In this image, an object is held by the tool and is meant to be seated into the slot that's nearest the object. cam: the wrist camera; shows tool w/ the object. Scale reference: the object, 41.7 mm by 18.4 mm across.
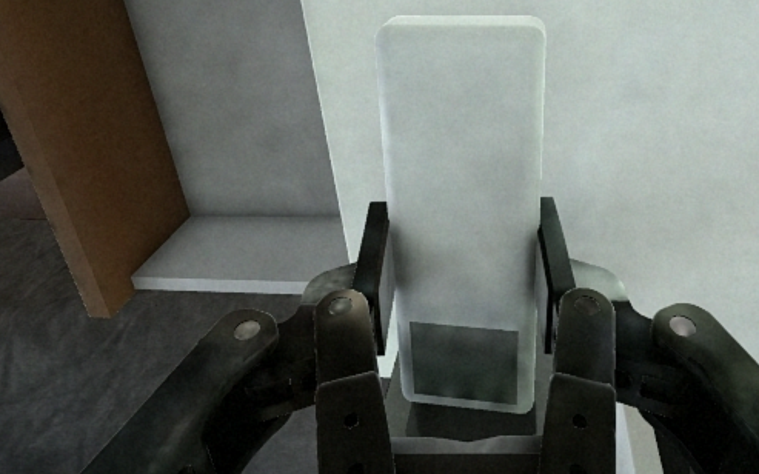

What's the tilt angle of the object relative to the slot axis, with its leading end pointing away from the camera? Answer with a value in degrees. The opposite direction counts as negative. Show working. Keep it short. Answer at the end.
Leading end at x=468, y=389
50 mm back along its center line: x=466, y=260
If it were straight, that would be at x=452, y=264
The difference has a component of 2.5 px away from the camera
At about 2.17 px/mm, that's 2.5 / 2.17 = 1.2 mm
Its back end leans asin(1.2 / 50) = 1° that way, so its leading end points toward the camera
So: -1
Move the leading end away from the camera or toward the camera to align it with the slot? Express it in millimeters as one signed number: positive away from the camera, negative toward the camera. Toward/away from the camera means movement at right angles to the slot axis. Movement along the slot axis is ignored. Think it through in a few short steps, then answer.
Leading end at x=468, y=389, slot at x=471, y=418
Gap along the axis ≈ 10.9 mm
Pushed straight in, it lands at x=472, y=413
Its miss has a component of 4.6 px away from the camera
Scale that way ≈ 2.68 px/mm
Offset = 4.6 / 2.68 = 1.7 mm
So: -1.7
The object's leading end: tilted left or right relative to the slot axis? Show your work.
Leading end at x=468, y=389
50 mm back along its center line: x=466, y=260
If it were straight, that would be at x=452, y=264
The difference has a component of 14.2 px right
At about 3.43 px/mm, that's 14.2 / 3.43 = 4.1 mm
Its back end leans asin(4.1 / 50) = 5° that way, so its leading end points left
So: left
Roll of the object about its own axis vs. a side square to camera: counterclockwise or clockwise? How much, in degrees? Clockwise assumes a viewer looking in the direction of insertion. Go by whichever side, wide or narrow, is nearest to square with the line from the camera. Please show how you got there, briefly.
Across its leading end, its midline runs from x=409, y=383 to x=530, y=396
Square to the camera, that would run from x=407, y=390 to x=530, y=388
So it's rolled about 8° clockwise
So: clockwise, 8°
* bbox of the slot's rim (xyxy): [402, 390, 536, 449]
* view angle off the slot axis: 39°
